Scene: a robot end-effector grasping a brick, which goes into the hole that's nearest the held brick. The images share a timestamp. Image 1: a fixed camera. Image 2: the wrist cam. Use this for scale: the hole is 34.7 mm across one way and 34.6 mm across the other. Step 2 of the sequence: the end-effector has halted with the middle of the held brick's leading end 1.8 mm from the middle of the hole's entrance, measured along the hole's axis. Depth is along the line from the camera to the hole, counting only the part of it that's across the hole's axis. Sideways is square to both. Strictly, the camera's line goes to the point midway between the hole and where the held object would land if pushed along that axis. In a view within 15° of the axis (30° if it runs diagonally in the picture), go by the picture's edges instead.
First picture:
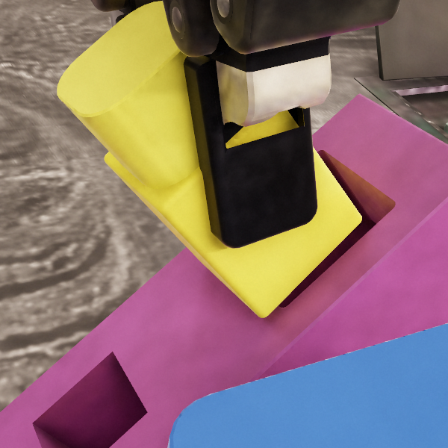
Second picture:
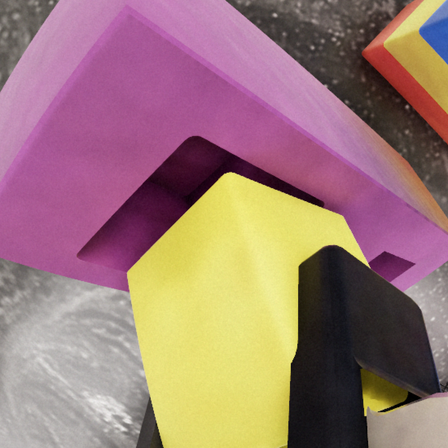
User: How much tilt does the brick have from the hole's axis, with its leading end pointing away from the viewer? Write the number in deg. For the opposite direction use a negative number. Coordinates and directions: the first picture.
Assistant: 0
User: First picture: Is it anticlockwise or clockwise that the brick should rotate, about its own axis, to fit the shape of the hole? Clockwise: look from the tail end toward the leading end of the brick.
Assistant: Clockwise
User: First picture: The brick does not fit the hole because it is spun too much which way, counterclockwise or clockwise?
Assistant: counterclockwise
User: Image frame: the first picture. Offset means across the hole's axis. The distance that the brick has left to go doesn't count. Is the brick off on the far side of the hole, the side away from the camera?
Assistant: No
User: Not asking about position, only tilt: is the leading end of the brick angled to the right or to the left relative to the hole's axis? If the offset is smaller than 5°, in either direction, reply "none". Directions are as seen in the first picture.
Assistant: none
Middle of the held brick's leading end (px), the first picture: (278,240)
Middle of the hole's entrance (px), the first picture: (303,222)
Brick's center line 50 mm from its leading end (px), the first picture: (149,85)
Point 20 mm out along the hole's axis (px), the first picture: (260,167)
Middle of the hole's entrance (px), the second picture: (203,232)
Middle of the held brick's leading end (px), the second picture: (237,246)
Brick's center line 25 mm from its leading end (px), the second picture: (281,369)
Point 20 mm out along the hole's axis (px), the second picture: (234,333)
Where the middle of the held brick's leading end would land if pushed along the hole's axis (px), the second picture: (235,238)
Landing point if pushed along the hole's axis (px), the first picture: (282,245)
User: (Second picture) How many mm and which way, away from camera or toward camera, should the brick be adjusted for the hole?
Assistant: 5.1 mm toward the camera.
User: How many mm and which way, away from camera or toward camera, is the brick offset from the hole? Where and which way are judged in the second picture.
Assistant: 5.1 mm away from the camera.
